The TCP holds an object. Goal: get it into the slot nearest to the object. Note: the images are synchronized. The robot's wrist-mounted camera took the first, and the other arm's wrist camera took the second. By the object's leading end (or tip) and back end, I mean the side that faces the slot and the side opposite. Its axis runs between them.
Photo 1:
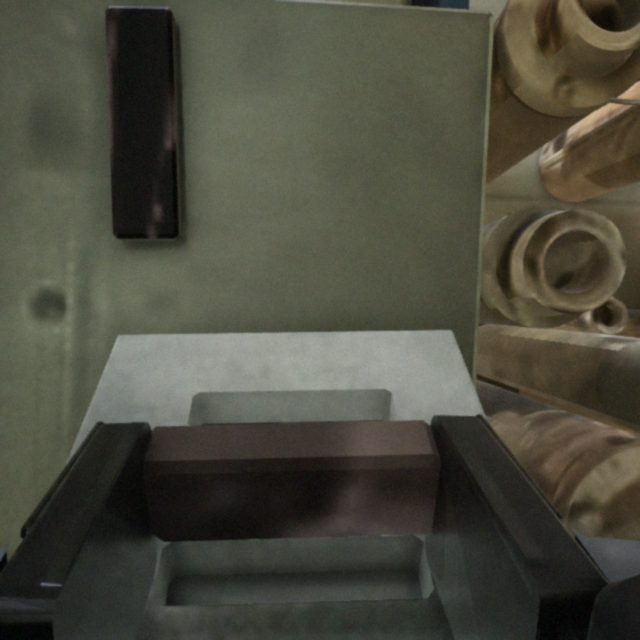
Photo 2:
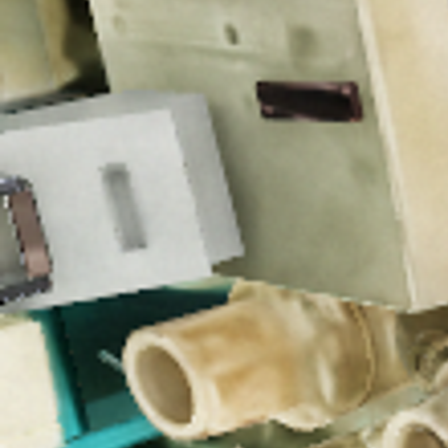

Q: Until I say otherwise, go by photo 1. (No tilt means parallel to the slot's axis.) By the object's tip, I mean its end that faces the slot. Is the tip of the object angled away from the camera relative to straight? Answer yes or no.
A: no
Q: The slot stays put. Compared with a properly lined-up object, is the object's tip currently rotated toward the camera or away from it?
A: The tip is rotated 3° toward the camera.
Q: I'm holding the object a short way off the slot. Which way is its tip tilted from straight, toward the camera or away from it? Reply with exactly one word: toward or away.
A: toward
